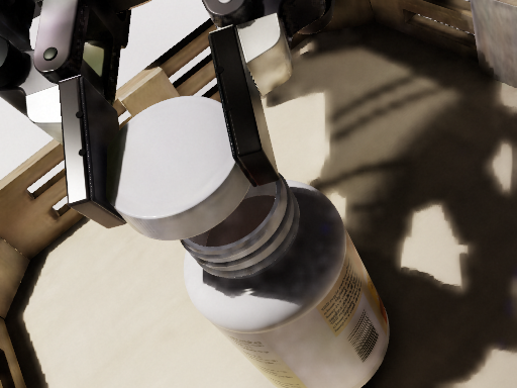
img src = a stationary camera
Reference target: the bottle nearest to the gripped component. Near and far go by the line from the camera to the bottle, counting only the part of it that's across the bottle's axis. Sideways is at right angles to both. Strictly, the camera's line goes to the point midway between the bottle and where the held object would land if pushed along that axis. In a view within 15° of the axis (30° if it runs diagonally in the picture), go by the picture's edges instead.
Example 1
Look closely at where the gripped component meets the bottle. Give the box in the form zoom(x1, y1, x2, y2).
zoom(60, 50, 330, 320)
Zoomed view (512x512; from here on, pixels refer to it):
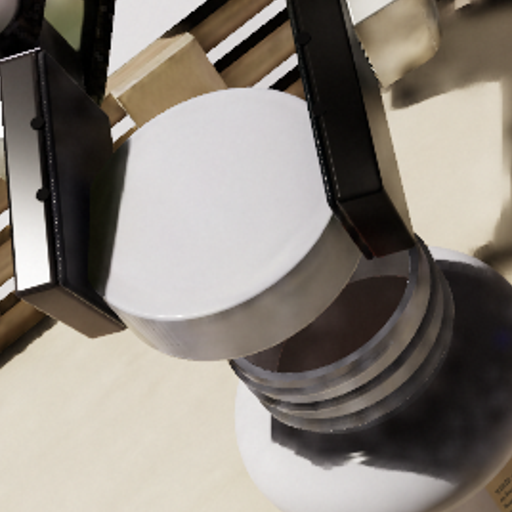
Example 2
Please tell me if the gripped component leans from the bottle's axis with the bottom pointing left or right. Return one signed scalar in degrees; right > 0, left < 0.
-2
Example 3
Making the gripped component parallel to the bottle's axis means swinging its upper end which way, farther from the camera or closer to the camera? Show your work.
Bottom at (238, 241)
10 mm back along its center line: (210, 201)
If it were straight, that would be at (204, 197)
The difference has a component of 6.4 px closer to the camera
At about 4.32 px/mm, that's 6.4 / 4.32 = 1.5 mm
Its upper end leans asin(1.5 / 10) = 9° that way, so its bottom points farther from the camera
Answer: farther
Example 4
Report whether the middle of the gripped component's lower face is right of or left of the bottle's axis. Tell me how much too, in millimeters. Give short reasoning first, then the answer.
Bottom at (238, 241), bottle at (316, 288)
Gap along the axis ≈ 16.0 mm
Pushed straight on, it lands at (286, 304)
Its miss has a component of 34.2 px left
Scale that way ≈ 6.41 px/mm
Offset = 34.2 / 6.41 = 5.3 mm
Answer: 5.3 mm left
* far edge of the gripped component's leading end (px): (183, 164)
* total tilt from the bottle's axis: 9 deg
